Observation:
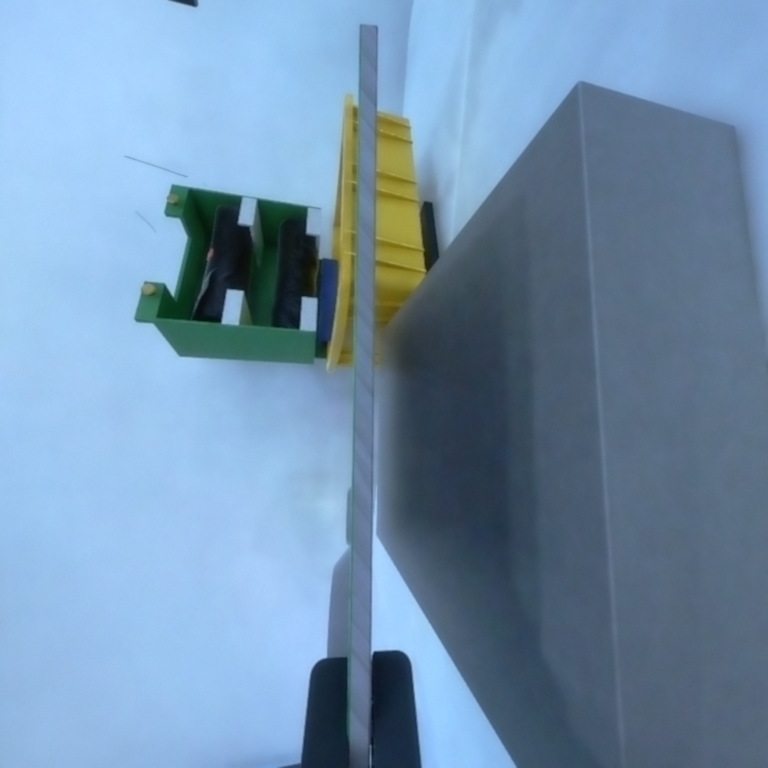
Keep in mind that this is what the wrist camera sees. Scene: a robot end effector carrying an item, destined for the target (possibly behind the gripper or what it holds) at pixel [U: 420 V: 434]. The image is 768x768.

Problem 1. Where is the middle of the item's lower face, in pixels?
(365, 426)
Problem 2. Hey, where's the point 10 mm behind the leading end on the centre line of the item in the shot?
(346, 426)
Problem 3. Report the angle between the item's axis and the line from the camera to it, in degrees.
89.2
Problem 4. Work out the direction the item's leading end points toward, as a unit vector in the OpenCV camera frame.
[1.00, 0.01, 0.07]
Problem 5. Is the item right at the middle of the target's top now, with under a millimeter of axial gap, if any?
No
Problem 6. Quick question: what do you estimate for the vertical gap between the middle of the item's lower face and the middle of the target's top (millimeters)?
35.7
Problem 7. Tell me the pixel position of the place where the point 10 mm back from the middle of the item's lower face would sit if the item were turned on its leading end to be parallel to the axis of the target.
(346, 425)
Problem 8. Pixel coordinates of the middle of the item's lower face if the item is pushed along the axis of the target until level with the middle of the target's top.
(429, 427)
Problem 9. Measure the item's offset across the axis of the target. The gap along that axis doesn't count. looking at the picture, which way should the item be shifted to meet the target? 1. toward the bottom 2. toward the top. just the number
1
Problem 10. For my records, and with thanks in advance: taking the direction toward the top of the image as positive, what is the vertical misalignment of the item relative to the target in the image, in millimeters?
+3.8 mm
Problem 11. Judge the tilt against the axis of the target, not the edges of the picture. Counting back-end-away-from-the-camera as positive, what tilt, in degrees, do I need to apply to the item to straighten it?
-8.8 degrees
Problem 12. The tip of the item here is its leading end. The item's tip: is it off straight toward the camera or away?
Toward, by 8.8°.
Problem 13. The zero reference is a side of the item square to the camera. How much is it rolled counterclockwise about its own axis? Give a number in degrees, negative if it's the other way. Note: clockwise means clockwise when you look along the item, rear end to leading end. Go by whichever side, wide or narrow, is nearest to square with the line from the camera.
-1.1
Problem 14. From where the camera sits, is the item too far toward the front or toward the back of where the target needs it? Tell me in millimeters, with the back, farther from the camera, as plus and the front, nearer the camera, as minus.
-14.2 mm
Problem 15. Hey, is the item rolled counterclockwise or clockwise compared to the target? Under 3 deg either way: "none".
none
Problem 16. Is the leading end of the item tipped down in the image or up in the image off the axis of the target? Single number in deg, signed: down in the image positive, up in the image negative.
-0.6
